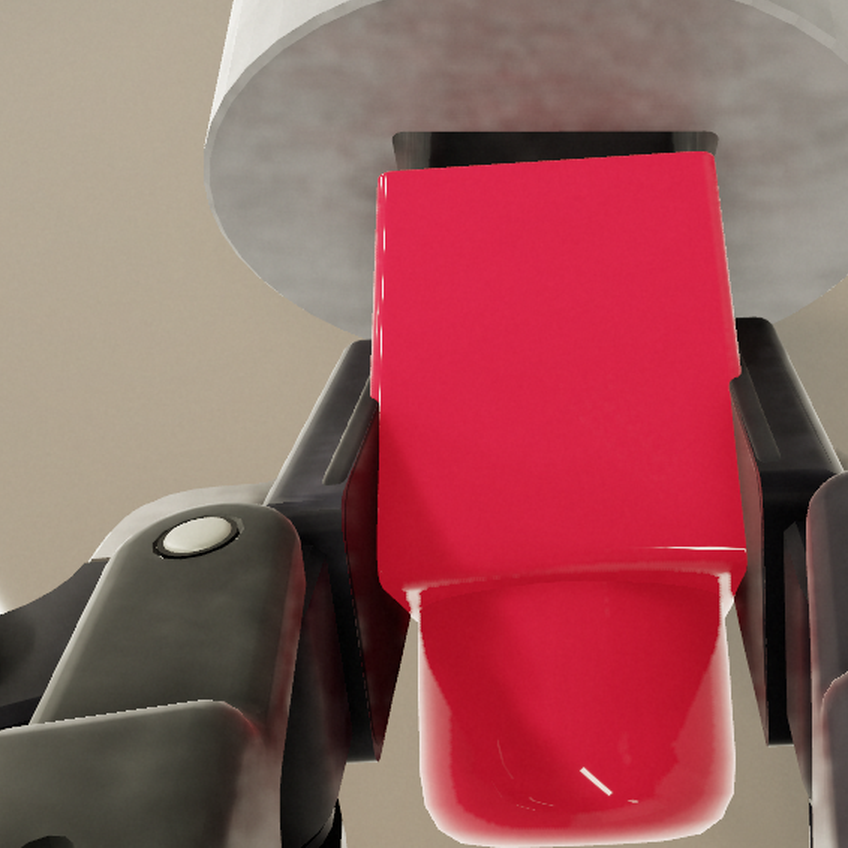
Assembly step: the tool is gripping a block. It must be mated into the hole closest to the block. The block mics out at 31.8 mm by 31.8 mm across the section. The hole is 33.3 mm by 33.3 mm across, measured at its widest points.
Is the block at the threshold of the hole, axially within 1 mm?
no
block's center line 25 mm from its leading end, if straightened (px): [555, 461]
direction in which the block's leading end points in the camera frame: [-0.04, -0.90, 0.44]

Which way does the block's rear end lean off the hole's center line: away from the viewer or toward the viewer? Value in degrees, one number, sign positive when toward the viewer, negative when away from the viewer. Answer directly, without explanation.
-5

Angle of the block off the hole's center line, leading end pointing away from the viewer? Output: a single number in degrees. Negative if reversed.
-5
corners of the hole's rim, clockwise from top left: [390, 131], [720, 131], [683, 296], [421, 296]

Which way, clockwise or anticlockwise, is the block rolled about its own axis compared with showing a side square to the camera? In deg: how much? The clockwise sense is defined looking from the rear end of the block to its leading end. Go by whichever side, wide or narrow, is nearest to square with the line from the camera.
2° anticlockwise
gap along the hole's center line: 6.1 mm

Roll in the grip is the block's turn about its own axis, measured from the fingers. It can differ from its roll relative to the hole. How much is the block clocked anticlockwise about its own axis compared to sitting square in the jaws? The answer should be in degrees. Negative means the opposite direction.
0
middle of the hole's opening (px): [554, 223]

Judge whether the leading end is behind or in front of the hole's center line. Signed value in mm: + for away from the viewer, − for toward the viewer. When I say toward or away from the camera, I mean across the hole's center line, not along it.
-6.2

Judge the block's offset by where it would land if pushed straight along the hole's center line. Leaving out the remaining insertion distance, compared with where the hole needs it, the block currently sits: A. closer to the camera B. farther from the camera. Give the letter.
A
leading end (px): [553, 238]

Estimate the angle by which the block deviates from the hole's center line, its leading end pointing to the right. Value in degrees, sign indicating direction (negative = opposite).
-2

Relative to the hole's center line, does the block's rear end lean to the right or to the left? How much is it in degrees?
2° right

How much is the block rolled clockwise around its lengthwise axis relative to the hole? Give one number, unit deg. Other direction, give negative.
-4

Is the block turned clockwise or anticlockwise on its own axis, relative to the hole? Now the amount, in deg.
4° anticlockwise
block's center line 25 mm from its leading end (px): [564, 468]
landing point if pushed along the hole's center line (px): [553, 191]
